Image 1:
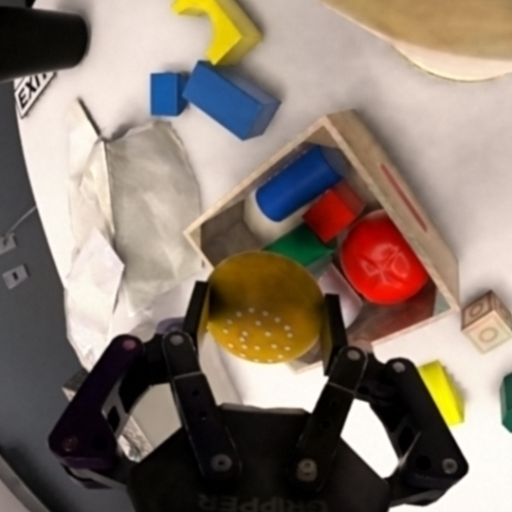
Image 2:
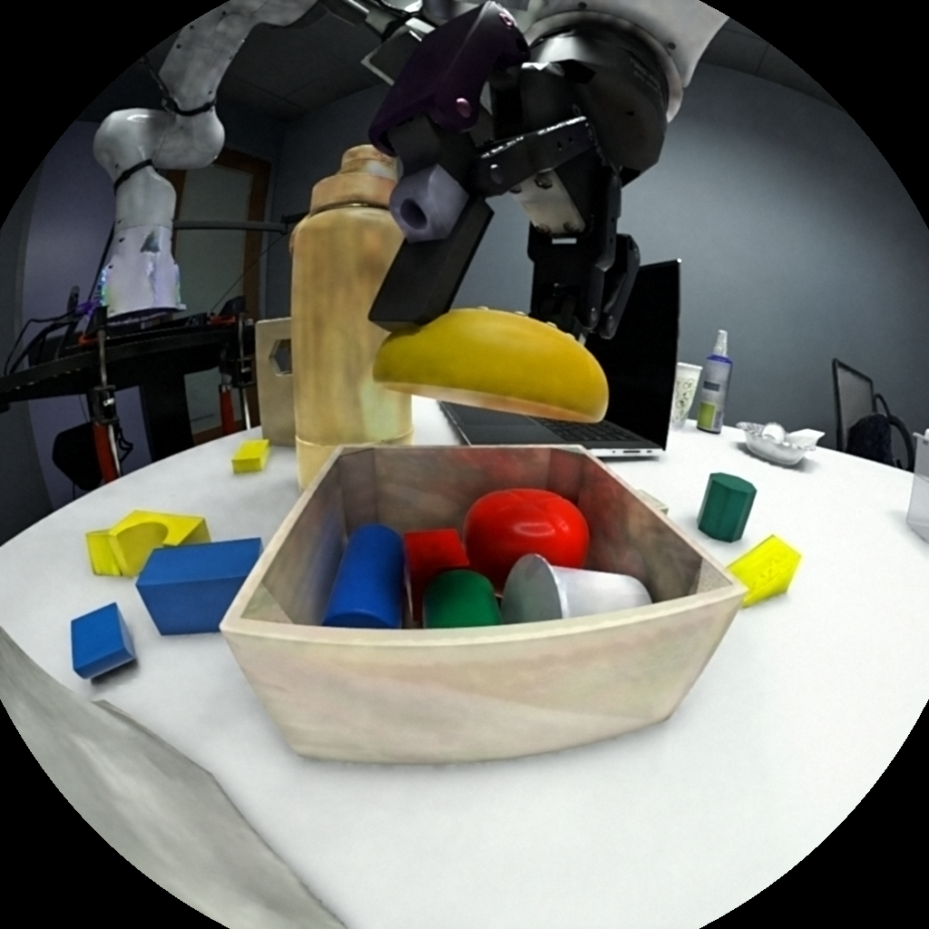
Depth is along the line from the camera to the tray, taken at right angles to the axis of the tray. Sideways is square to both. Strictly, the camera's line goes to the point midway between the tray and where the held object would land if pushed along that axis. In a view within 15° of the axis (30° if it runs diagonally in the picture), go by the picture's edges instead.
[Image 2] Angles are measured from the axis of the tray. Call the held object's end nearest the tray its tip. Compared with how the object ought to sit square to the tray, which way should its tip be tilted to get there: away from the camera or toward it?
Away from the camera
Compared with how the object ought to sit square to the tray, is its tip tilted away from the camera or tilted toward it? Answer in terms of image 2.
Toward it
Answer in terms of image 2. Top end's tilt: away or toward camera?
away
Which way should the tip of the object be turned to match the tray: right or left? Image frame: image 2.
Right
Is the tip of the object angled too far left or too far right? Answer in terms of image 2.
Too far left
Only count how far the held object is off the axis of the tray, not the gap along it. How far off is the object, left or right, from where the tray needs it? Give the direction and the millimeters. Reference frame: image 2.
0.7 mm left
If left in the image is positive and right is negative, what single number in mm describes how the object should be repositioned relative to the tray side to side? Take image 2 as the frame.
-0.7 mm
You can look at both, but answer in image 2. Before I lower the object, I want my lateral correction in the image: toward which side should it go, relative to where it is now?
The right.
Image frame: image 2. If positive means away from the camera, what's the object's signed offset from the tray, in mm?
-13.0 mm
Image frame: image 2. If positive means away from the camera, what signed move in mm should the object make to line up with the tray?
+13.0 mm
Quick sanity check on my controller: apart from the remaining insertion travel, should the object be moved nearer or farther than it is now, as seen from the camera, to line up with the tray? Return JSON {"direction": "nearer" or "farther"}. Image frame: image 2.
{"direction": "farther"}
